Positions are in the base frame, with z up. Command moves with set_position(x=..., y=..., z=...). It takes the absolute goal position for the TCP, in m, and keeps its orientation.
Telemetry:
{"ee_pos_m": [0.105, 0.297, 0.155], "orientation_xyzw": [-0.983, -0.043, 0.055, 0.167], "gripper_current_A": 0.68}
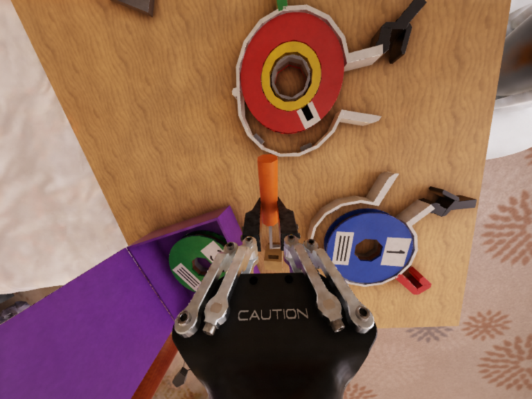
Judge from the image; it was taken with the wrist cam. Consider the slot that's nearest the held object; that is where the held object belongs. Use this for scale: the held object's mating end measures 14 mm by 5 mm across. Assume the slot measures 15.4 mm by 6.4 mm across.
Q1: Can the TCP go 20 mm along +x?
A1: set_position(x=0.125, y=0.297, z=0.155)
